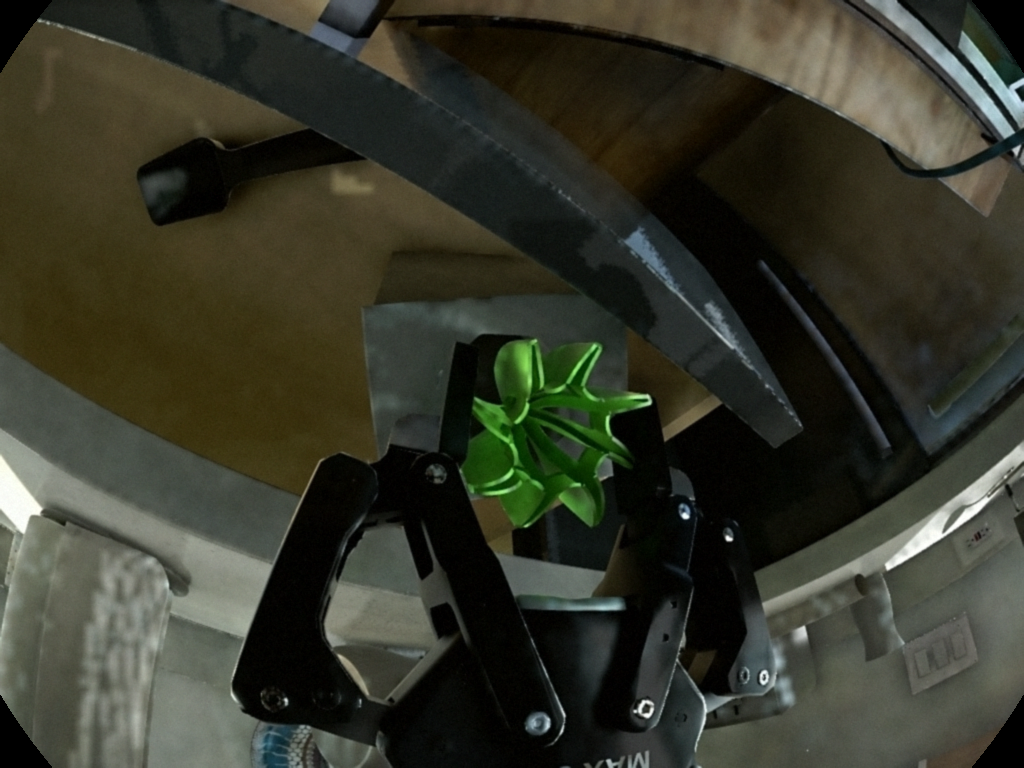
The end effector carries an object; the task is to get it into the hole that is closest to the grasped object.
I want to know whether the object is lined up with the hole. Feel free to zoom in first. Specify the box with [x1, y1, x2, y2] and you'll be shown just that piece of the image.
[420, 240, 690, 510]
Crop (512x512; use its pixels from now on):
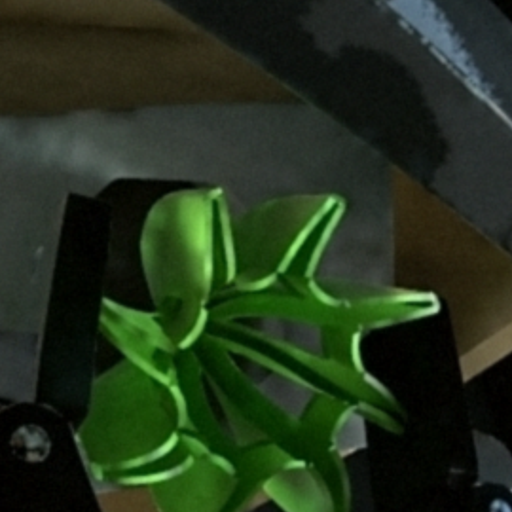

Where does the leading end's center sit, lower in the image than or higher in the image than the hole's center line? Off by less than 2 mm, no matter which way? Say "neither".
neither

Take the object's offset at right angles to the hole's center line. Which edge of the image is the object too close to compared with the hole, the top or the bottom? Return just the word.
bottom

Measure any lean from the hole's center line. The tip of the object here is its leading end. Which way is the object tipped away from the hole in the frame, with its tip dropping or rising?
dropping

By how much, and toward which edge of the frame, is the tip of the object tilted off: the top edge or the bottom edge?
2° toward the bottom edge

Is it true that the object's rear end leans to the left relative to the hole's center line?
No

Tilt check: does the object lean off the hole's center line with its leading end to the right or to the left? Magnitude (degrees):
Left, 3 deg

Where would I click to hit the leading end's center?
(178, 324)

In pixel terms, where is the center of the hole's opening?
(163, 312)

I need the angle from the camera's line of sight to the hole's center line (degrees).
18 deg

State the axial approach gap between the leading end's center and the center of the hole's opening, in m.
0.0052 m

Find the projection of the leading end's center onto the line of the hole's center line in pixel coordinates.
(169, 317)

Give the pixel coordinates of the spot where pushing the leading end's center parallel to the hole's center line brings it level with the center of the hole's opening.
(172, 318)

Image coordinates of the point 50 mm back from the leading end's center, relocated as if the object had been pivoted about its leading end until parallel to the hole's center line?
(263, 399)
